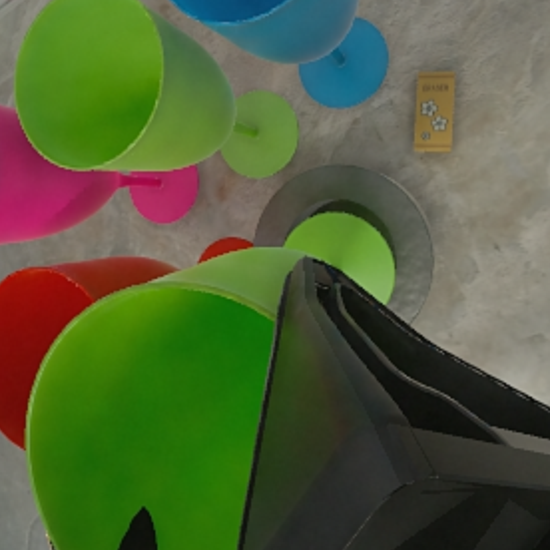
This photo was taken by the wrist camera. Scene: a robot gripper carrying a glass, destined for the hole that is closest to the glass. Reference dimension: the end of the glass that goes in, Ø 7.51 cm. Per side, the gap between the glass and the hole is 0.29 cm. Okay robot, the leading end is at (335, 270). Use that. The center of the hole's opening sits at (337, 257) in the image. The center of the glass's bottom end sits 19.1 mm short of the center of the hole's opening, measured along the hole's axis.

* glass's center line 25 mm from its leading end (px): (327, 282)
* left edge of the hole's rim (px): (282, 255)
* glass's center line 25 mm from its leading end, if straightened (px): (324, 278)
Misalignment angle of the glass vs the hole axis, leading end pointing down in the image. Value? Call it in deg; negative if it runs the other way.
-4
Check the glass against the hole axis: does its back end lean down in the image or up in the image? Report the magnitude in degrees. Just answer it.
4° down
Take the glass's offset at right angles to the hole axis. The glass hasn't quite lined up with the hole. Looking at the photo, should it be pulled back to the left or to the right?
It should be pulled back to the left.
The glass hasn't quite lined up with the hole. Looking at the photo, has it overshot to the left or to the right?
It has overshot to the right.
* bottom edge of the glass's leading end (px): (336, 328)
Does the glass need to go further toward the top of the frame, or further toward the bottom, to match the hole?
Further toward the top
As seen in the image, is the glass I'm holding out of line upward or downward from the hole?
downward
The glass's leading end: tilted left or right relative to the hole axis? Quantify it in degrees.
4° left
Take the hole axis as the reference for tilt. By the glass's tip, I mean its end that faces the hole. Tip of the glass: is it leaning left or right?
Left.
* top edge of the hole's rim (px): (337, 199)
